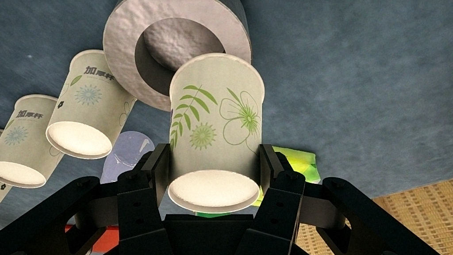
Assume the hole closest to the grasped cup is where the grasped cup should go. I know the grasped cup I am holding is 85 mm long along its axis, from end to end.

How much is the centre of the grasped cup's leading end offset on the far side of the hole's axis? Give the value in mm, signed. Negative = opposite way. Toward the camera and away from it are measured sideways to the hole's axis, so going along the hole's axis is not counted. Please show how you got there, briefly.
Leading end at (215, 94), hole at (180, 63)
Gap along the axis ≈ 25.1 mm
Pushed straight in, it lands at (215, 74)
Its miss has a component of 7.2 px away from the camera
Scale that way ≈ 0.99 px/mm
Offset = 7.2 / 0.99 = 7.3 mm
Answer: 7.3
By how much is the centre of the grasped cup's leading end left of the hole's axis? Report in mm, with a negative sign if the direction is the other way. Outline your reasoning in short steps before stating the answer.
Leading end at (215, 94), hole at (180, 63)
Gap along the axis ≈ 25.1 mm
Pushed straight in, it lands at (215, 74)
Its miss has a component of 36.1 px right
Scale that way ≈ 1.21 px/mm
Offset = 36.1 / 1.21 = 29.8 mm
Answer: -29.8
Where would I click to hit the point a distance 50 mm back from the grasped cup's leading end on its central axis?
(214, 144)
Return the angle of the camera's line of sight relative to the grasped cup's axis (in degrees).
41°
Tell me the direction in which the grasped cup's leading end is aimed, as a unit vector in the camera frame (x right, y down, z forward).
[-0.01, -0.75, 0.66]
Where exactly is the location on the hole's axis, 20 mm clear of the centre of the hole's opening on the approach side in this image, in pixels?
(177, 79)
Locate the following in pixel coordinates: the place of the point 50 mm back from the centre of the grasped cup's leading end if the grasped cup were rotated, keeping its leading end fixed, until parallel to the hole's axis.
(216, 144)
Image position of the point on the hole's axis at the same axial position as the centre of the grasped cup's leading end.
(177, 83)
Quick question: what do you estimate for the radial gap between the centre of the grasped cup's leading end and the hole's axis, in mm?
30.8 mm
